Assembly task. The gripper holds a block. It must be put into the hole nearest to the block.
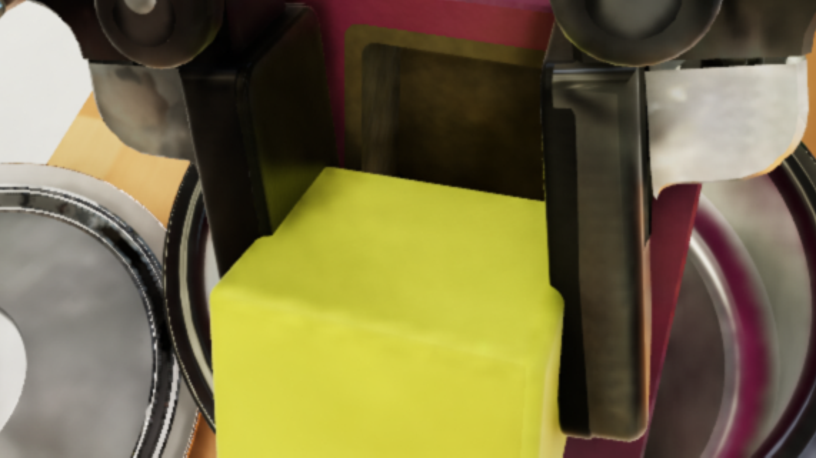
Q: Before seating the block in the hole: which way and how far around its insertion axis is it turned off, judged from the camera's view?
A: counterclockwise 3.2°

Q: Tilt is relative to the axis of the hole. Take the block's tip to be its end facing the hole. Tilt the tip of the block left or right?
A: Left

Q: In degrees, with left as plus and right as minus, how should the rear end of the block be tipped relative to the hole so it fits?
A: -3.0°

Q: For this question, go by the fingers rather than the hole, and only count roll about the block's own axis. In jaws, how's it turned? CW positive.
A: +6.1°

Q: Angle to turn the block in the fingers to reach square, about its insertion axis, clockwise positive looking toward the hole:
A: -6.1°

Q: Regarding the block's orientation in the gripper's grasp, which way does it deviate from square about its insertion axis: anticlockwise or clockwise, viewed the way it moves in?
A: Clockwise

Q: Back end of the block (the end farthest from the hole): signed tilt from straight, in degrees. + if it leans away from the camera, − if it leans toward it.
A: -10.1°

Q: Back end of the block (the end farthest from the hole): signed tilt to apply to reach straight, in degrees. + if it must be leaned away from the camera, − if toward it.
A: 10.1°

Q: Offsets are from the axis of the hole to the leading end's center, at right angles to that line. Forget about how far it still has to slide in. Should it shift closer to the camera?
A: Yes

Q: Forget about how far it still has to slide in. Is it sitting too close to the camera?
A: No

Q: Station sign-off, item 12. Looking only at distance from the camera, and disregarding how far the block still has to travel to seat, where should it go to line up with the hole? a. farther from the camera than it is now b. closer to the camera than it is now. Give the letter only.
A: b
